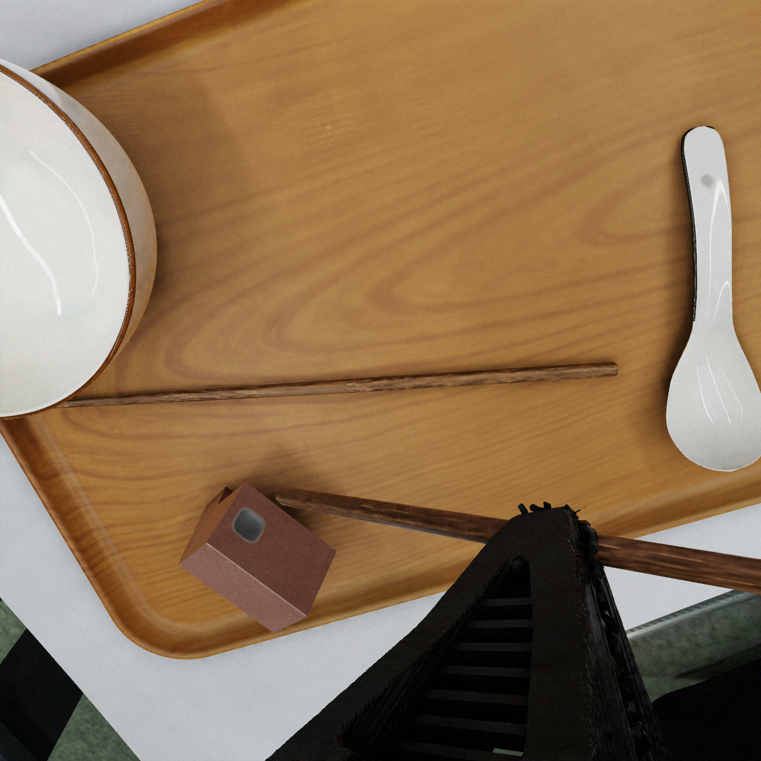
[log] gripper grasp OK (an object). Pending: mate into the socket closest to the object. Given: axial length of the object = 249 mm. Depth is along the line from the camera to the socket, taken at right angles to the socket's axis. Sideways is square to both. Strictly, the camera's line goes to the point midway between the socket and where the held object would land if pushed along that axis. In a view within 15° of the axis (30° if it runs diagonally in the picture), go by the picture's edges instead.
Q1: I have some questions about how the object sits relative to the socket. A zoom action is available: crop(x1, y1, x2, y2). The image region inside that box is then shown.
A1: crop(210, 450, 340, 580)
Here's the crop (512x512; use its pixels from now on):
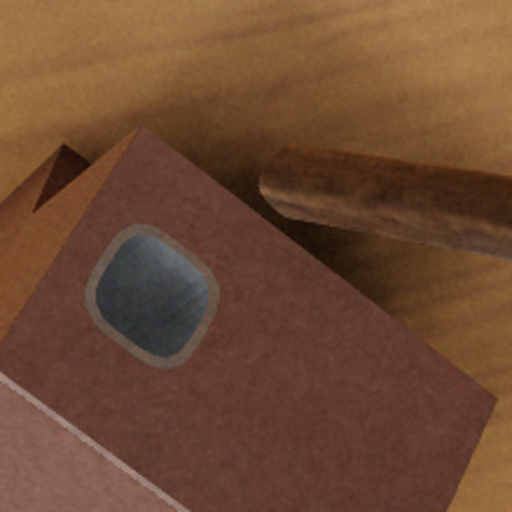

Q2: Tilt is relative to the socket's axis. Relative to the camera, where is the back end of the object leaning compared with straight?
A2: Toward the camera

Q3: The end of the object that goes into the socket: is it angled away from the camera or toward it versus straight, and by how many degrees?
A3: Away from the camera, 16°

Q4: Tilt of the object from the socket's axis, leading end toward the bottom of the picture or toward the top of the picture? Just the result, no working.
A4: up

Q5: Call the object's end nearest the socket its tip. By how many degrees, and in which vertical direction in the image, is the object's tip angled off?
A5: 20° up

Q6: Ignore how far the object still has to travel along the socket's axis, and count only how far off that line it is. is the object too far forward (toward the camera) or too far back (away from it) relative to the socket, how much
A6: too far forward, 2 mm

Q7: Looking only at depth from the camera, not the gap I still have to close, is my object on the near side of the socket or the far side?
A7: It's on the near side.

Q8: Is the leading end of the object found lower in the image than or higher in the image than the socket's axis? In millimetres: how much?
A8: higher, 1 mm

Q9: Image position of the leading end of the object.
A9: (287, 179)

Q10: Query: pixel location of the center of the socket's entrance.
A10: (153, 295)

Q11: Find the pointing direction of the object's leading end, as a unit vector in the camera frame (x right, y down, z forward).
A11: [-0.59, 0.06, 0.80]

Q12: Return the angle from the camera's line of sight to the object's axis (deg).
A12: 28 degrees

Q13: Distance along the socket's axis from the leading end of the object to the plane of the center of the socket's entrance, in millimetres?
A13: 31 mm

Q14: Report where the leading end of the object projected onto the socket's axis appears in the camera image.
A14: (307, 183)

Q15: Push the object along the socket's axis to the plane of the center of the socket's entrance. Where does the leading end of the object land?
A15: (133, 292)

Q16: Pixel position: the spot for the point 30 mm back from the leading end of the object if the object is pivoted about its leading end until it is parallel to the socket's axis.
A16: (460, 52)
